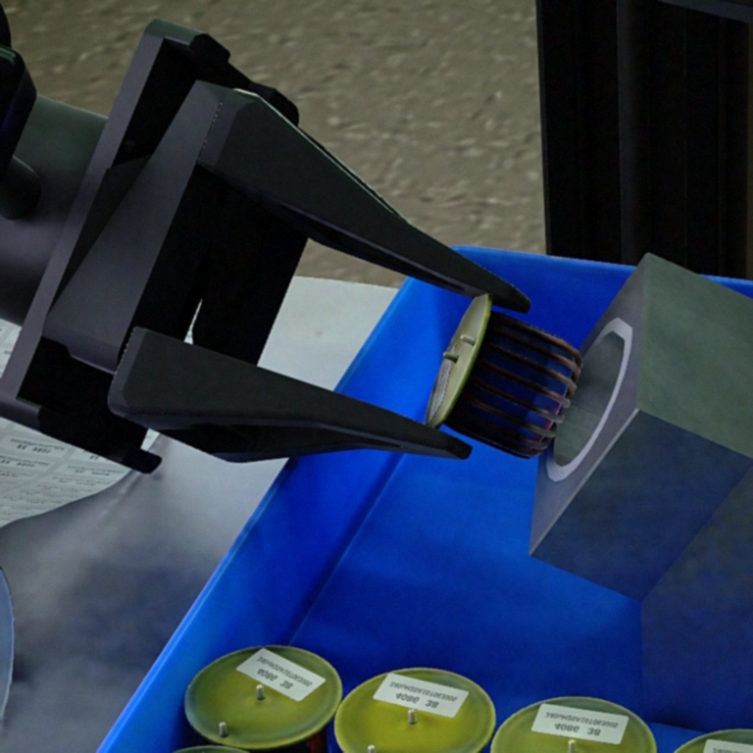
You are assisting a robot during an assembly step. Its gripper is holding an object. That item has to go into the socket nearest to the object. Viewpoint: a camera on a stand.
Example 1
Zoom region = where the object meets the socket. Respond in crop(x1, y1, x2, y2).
crop(370, 250, 670, 550)
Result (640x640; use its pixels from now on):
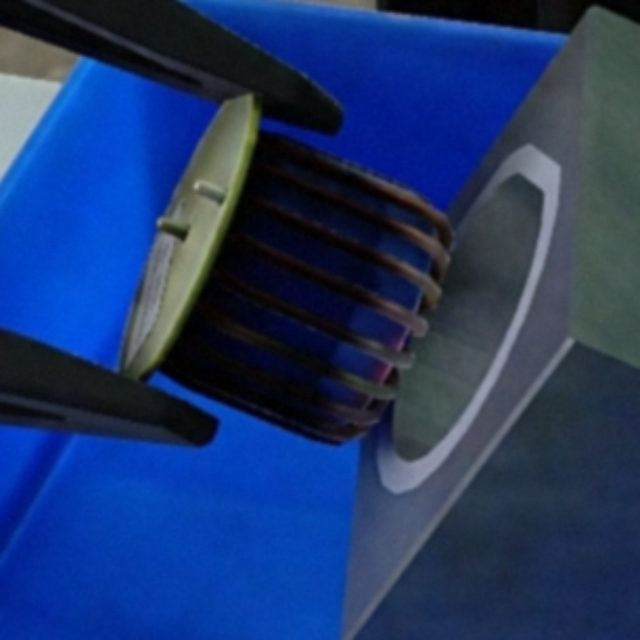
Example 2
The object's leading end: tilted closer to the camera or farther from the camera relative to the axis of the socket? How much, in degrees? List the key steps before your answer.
If it were straight, the object would be seen about 75° from end-on
It's seen about 78° from end-on
Its back end leans 78 - 75 = 3° farther from the camera, so its leading end points closer to the camera
Answer: 3° closer
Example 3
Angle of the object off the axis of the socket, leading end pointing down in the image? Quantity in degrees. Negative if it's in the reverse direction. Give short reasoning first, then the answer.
Leading end at (405, 327)
20 mm back along its center line: (238, 258)
If it were straight, that would be at (241, 256)
The difference has a component of 2.6 px down in the image
At about 9.21 px/mm, that's 2.6 / 9.21 = 0.3 mm
Its back end leans asin(0.3 / 20) = 1° that way, so its leading end points up in the image
Answer: -1
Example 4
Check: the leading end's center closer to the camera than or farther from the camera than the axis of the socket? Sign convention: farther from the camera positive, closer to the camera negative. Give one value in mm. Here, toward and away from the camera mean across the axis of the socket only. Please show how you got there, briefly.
Leading end at (405, 327), socket at (466, 312)
Gap along the axis ≈ 2.1 mm
Pushed straight in, it lands at (422, 334)
Its miss has a component of 31.9 px farther from the camera
Scale that way ≈ 2.49 px/mm
Offset = 31.9 / 2.49 = 12.8 mm
Answer: 12.8
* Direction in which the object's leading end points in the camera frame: [0.92, 0.38, 0.14]
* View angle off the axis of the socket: 74°
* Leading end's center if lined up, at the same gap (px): (449, 304)
